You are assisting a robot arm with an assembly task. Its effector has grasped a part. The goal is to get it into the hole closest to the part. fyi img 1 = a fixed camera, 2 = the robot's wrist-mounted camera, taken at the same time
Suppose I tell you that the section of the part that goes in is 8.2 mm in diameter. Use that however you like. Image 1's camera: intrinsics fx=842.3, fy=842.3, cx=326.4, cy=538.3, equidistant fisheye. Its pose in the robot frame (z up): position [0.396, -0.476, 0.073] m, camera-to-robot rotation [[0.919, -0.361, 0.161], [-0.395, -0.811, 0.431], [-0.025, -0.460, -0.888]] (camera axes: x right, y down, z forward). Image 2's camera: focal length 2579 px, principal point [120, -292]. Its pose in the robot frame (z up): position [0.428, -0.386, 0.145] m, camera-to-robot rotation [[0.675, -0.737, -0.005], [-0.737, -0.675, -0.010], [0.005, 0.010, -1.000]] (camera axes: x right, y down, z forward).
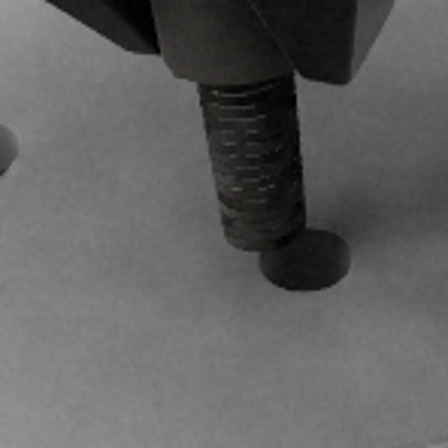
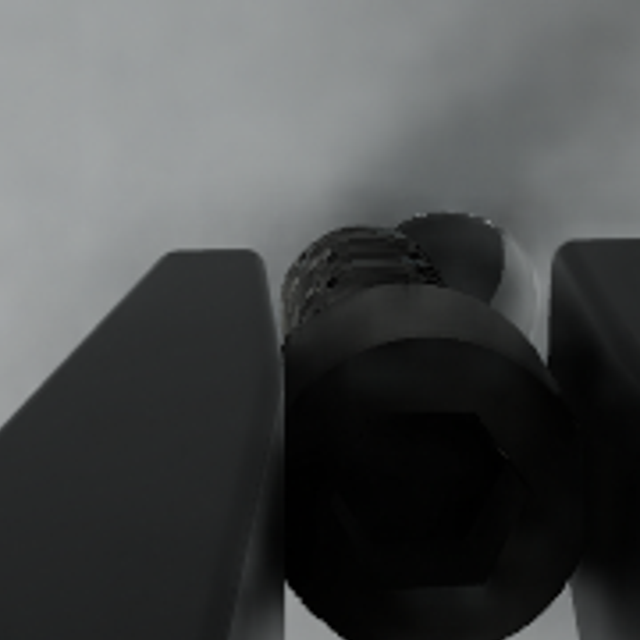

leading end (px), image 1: [264, 224]
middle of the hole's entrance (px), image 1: [305, 258]
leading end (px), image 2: [361, 304]
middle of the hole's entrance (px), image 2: [446, 301]
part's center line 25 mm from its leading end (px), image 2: [419, 471]
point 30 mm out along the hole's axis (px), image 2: [548, 489]
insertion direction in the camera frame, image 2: [0.00, -0.01, 1.00]
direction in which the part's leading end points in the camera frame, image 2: [0.00, -0.03, 1.00]
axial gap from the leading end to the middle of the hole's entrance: 2.6 mm
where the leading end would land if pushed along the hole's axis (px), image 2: [356, 292]
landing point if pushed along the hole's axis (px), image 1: [266, 243]
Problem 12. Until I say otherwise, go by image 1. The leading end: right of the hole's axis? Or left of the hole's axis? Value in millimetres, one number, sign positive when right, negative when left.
-3.7
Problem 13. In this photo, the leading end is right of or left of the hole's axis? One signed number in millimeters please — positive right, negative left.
-3.7
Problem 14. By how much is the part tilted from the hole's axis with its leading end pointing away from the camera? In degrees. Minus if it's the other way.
1
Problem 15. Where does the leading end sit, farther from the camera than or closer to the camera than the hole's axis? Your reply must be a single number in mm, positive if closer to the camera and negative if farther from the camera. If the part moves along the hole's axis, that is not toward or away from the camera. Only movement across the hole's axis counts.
-2.6
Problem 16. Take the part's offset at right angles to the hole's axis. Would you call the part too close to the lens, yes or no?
No
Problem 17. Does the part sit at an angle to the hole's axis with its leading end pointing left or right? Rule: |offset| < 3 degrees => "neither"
neither
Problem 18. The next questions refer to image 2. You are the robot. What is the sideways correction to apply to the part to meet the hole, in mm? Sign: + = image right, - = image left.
+4.5 mm
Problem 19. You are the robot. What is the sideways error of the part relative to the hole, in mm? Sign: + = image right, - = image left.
-4.5 mm
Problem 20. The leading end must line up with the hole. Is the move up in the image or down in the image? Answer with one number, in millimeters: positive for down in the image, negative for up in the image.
0.5
